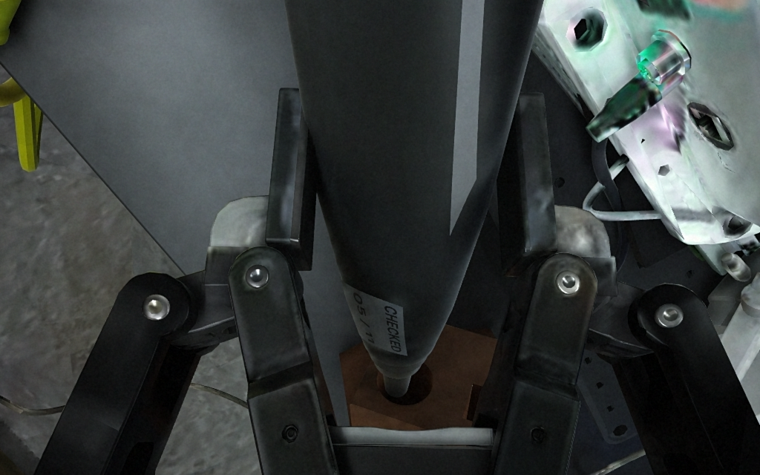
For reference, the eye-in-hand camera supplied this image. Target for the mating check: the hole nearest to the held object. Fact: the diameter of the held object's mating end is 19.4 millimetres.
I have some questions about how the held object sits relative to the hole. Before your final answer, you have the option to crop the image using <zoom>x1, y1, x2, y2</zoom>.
<zoom>290, 265, 500, 475</zoom>
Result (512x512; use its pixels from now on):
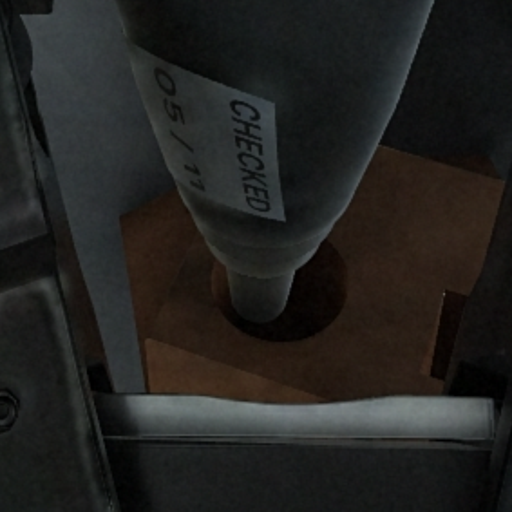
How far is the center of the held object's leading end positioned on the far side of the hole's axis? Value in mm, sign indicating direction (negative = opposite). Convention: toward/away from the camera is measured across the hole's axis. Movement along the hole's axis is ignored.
-5.3
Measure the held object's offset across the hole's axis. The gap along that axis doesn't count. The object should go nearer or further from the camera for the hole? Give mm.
Further, 5.3 mm.
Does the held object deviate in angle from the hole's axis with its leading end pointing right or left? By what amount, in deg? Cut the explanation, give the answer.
0°
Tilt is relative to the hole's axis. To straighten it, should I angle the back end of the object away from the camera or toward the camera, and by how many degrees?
Away from the camera, 9 degrees
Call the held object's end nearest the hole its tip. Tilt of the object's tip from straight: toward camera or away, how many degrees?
Away, 9°
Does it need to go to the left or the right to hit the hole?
right
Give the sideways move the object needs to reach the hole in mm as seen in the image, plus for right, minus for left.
+3.7 mm
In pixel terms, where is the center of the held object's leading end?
[259, 296]
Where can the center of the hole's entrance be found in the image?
[279, 280]
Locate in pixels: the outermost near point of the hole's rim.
[278, 342]
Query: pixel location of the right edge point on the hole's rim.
[348, 282]
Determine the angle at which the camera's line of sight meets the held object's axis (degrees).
23°
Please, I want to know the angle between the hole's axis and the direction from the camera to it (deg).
33°
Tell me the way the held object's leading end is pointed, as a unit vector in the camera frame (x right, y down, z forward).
[0.01, 0.62, 0.79]
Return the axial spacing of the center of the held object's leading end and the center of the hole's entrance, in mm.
2.9 mm
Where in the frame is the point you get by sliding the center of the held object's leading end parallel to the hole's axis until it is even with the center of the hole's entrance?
[259, 305]
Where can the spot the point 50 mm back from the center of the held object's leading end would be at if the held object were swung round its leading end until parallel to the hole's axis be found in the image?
[261, 117]
